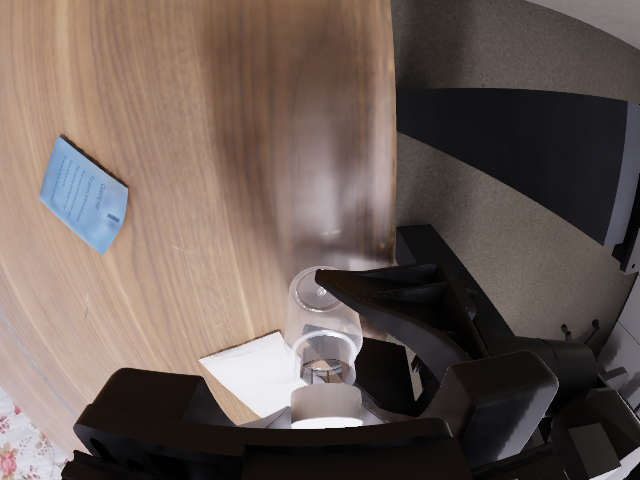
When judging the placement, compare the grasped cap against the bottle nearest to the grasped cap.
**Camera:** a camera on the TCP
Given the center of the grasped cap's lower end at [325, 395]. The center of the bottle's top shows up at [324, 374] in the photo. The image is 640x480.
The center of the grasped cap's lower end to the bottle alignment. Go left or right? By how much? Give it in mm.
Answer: left, 0.2 mm
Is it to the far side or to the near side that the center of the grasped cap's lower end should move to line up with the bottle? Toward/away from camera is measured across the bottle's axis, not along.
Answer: near side
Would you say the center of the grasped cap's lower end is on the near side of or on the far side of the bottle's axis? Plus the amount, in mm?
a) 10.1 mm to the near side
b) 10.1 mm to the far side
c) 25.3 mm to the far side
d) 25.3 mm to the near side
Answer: b
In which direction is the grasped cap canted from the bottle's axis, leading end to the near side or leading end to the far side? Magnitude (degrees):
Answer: near side, 16°
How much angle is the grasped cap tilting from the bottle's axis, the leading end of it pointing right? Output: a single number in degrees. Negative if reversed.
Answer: 0
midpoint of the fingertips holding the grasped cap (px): [324, 411]
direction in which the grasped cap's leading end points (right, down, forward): [-0.03, -0.66, 0.75]
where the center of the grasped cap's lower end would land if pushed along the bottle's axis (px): [325, 386]
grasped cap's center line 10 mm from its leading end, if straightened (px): [326, 410]
